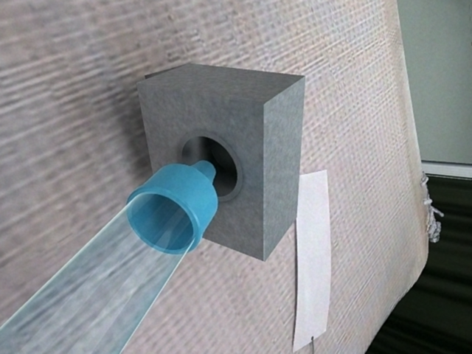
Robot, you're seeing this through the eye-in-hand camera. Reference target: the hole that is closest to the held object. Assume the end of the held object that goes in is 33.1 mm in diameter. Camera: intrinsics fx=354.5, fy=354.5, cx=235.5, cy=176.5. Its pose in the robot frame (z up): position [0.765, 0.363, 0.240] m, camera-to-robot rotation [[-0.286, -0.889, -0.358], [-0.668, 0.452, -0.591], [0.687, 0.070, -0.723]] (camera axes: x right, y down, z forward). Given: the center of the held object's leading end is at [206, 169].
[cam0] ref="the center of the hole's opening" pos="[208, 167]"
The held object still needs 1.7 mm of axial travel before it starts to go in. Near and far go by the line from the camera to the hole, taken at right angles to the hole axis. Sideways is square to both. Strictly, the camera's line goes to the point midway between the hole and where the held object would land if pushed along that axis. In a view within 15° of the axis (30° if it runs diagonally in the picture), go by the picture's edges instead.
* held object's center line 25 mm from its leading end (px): [185, 194]
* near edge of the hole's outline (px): [228, 152]
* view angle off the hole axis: 46°
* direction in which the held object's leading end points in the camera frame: [0.32, -0.48, 0.82]
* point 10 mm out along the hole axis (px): [197, 176]
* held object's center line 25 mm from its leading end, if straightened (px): [175, 192]
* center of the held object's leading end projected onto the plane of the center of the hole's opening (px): [207, 167]

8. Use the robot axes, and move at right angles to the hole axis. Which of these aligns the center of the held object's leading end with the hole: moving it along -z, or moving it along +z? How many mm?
0.4 mm +z

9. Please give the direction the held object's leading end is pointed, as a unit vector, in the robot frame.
[0.05, -0.91, -0.41]

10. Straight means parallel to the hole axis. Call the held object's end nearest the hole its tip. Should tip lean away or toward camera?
toward

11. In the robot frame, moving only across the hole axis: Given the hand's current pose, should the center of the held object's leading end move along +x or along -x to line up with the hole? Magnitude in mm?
0.2 mm +x

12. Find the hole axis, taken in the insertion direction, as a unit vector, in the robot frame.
[0.00, -0.98, -0.21]

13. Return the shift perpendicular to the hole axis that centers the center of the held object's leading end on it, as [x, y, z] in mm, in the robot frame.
[0.2, -0.1, 0.4]

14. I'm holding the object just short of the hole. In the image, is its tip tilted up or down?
Up
